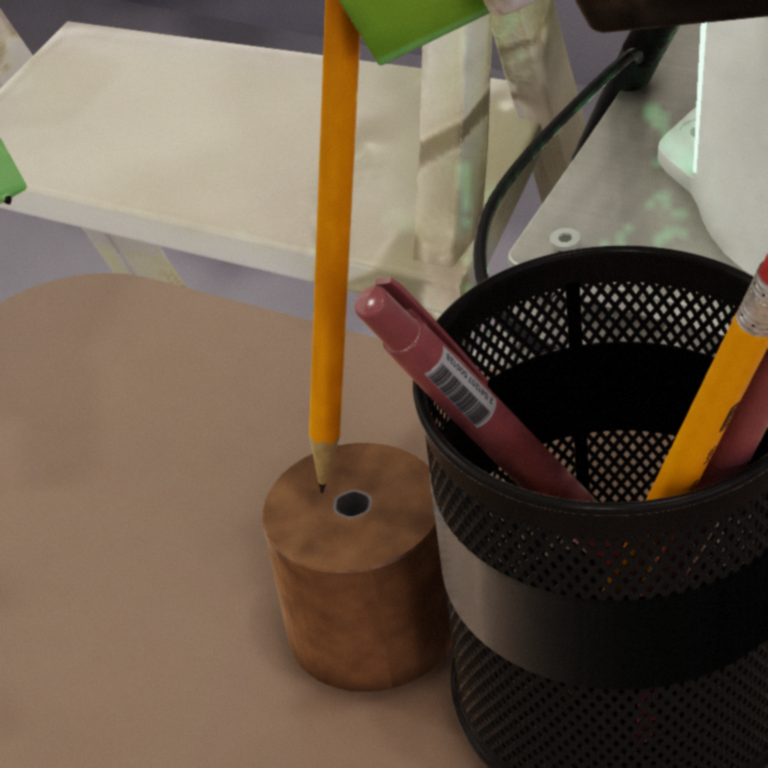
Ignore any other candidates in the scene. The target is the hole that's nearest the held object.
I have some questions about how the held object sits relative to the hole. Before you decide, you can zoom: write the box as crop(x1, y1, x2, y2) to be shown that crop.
crop(230, 400, 400, 570)
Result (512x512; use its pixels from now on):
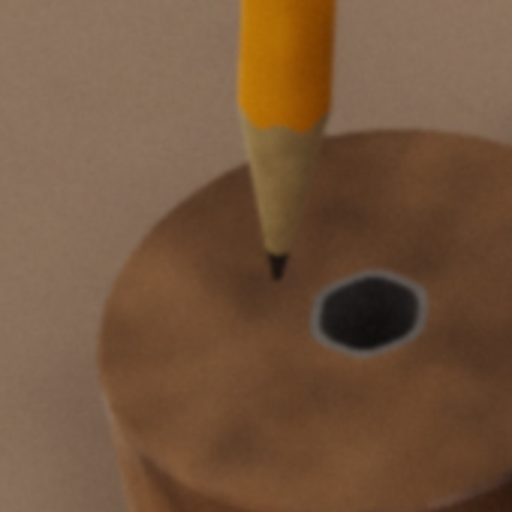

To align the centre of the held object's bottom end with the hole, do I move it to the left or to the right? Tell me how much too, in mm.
right, 6.6 mm

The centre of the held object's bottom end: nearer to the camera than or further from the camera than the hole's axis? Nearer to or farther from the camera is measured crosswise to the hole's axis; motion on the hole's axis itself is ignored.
further

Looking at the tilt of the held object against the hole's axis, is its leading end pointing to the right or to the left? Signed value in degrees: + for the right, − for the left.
-9.7

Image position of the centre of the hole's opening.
(369, 313)

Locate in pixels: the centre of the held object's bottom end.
(277, 279)

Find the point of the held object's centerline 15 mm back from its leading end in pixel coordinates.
(283, 133)

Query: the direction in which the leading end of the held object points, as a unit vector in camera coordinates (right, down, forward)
[-0.05, 0.78, 0.62]

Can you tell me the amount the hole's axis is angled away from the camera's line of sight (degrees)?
46.0°

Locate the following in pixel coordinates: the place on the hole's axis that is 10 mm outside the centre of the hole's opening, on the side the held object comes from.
(353, 221)

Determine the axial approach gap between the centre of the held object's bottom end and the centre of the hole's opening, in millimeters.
3.0 mm

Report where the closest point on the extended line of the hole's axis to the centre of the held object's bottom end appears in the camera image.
(364, 285)

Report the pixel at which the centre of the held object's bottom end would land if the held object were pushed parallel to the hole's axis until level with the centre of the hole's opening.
(282, 307)

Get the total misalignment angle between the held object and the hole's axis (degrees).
9.7°
